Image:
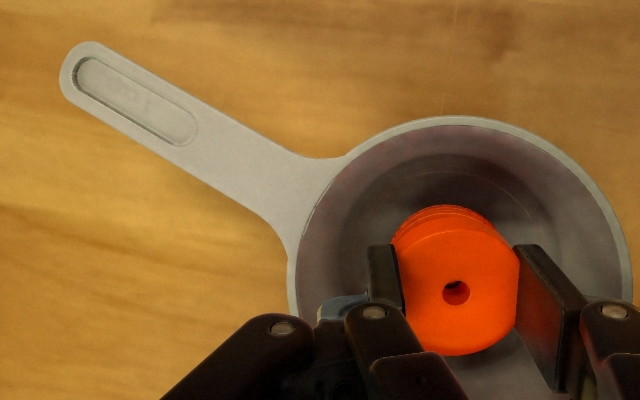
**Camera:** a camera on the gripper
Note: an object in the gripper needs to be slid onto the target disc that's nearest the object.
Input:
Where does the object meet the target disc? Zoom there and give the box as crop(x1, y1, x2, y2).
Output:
crop(320, 150, 550, 380)
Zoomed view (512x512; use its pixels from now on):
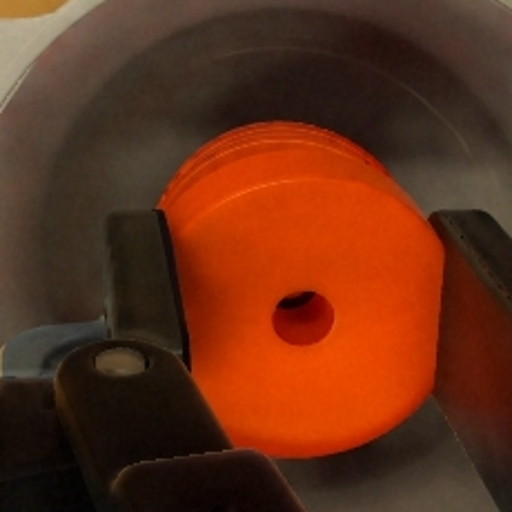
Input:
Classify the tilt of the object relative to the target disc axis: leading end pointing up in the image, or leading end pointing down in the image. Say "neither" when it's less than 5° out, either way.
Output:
Up
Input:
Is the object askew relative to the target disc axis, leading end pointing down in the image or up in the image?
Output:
Up
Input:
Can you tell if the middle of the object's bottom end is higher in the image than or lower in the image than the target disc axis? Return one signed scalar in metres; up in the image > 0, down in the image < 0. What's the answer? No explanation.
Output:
0.0000
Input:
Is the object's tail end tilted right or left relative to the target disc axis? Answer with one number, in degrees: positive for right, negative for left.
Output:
8
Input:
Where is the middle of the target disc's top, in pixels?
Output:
(284, 275)
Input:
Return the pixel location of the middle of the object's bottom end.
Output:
(287, 286)
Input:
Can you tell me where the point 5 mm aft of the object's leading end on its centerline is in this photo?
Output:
(294, 305)
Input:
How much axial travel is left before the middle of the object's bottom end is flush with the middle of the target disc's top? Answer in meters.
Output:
Can't tell exactly from nearly end-on: about 0.0030 to 0.0230 m. A side view would help.
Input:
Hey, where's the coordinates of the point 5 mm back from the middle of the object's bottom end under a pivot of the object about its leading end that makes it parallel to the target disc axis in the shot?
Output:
(289, 292)
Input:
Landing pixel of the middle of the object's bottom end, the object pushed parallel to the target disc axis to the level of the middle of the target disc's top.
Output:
(285, 275)
